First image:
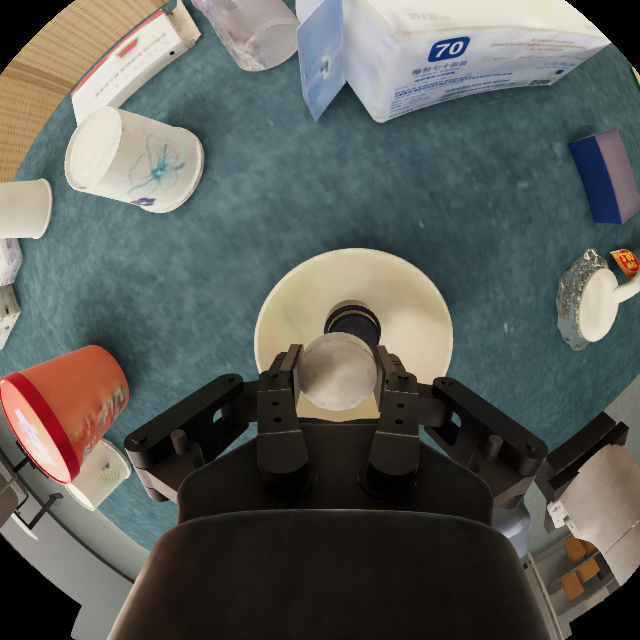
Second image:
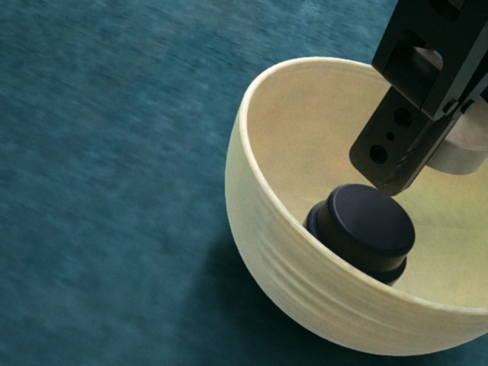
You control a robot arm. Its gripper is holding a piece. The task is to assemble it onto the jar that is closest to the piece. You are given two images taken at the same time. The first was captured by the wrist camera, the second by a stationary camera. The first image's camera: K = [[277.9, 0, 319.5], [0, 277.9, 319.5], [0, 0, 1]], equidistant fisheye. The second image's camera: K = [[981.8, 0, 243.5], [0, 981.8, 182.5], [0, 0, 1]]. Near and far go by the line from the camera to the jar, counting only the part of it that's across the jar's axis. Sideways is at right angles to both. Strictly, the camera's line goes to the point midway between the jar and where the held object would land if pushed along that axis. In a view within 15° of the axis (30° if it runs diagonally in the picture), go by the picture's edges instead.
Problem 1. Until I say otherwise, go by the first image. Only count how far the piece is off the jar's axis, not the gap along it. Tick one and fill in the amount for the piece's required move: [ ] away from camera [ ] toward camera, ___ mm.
Toward camera, 1.7 mm

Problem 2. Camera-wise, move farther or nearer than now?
Nearer

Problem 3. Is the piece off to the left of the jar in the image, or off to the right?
It's off to the left.

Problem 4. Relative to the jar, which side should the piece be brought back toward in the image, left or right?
Right

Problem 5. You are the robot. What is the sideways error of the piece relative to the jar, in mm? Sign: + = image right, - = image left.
-10.8 mm
